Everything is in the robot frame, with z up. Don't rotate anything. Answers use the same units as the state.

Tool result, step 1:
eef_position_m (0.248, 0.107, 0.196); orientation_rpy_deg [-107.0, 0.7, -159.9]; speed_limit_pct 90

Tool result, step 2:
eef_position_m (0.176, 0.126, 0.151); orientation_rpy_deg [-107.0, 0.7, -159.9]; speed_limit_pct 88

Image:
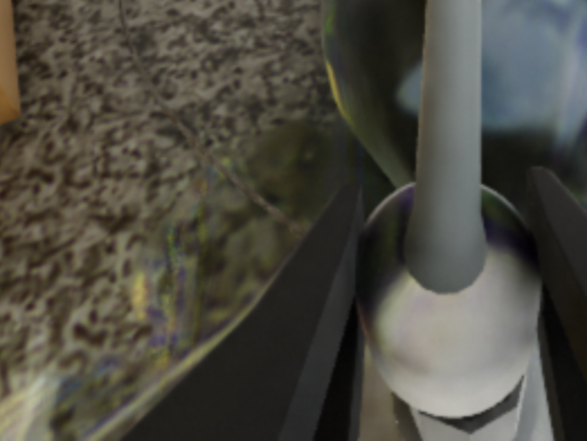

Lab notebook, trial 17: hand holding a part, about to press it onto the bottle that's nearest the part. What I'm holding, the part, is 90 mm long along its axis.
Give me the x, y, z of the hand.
(0.176, 0.126, 0.151)
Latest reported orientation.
[-107.0, 0.7, -159.9]
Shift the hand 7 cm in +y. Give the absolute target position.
(0.176, 0.196, 0.151)
